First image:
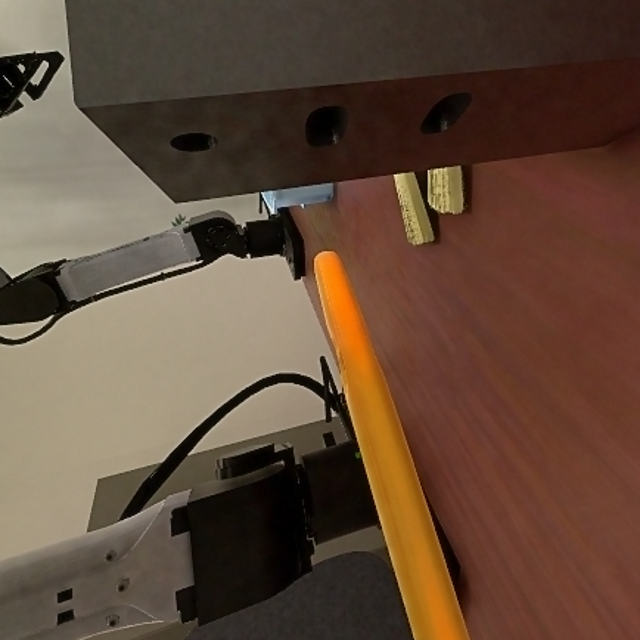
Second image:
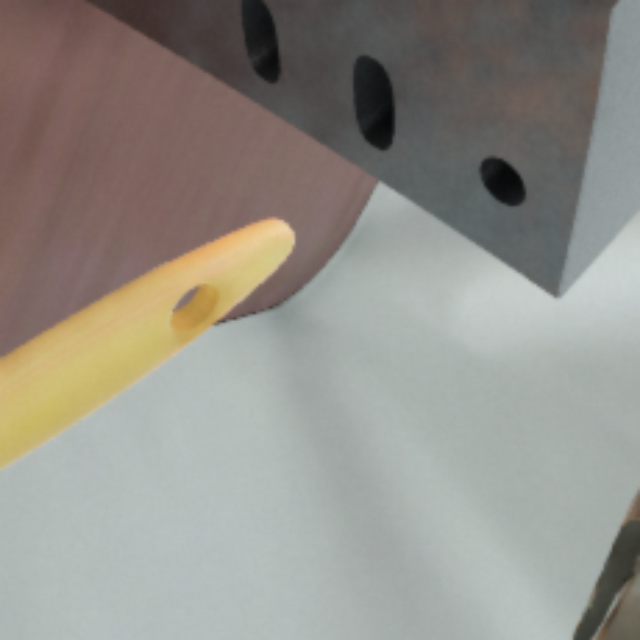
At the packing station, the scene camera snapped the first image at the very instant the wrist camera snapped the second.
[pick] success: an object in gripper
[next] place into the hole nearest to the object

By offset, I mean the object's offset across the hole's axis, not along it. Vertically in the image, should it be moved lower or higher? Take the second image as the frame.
Higher
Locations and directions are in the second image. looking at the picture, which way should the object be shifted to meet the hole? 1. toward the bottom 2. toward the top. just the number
2
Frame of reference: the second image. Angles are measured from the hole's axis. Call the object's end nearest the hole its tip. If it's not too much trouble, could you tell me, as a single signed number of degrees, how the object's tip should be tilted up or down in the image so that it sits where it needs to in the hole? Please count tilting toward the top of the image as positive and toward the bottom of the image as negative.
+5°
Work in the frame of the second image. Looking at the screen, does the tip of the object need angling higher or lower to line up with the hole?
Higher
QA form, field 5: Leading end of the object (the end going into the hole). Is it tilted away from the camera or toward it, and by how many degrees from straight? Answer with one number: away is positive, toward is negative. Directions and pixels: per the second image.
-5°
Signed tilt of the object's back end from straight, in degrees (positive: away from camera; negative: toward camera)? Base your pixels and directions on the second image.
+5°
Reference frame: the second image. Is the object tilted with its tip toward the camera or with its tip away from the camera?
It's tilted 5° with its tip toward the camera.
